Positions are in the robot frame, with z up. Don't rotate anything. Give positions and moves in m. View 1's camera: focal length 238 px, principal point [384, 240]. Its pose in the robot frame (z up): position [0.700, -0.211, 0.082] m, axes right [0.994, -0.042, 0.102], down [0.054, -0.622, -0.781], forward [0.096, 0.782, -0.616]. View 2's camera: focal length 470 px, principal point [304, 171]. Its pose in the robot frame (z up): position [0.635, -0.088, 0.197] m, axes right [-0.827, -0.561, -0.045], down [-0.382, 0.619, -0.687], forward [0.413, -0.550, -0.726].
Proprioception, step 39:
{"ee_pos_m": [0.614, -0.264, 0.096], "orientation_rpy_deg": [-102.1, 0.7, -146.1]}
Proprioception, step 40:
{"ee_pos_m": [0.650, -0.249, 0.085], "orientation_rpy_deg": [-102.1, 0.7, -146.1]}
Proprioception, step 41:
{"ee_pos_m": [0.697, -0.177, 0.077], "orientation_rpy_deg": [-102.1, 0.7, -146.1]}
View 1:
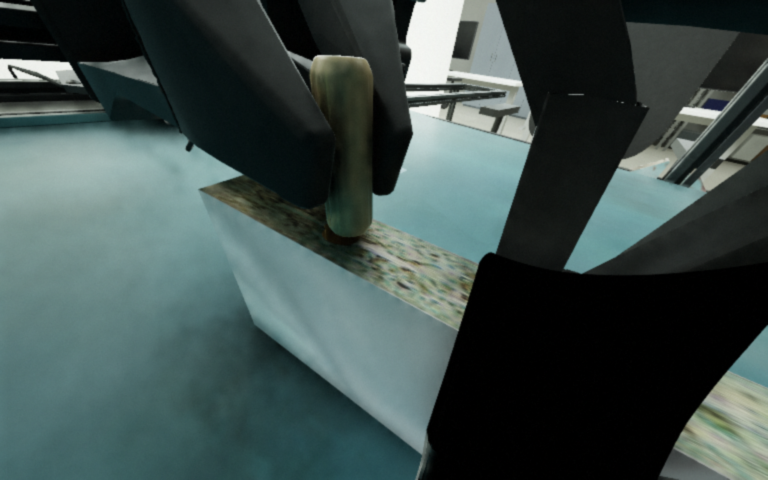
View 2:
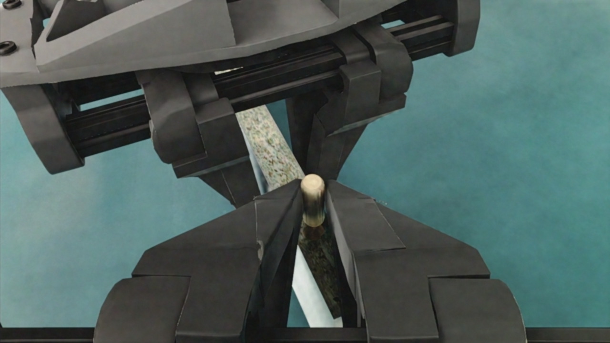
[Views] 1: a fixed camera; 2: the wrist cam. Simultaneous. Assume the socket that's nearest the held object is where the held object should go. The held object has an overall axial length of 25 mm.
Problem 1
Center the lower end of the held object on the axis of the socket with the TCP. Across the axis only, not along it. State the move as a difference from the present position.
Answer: [-0.002, 0.003, 0.000]
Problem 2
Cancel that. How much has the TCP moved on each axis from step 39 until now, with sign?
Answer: [0.083, 0.087, -0.019]
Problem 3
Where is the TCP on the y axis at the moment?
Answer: -0.177 m
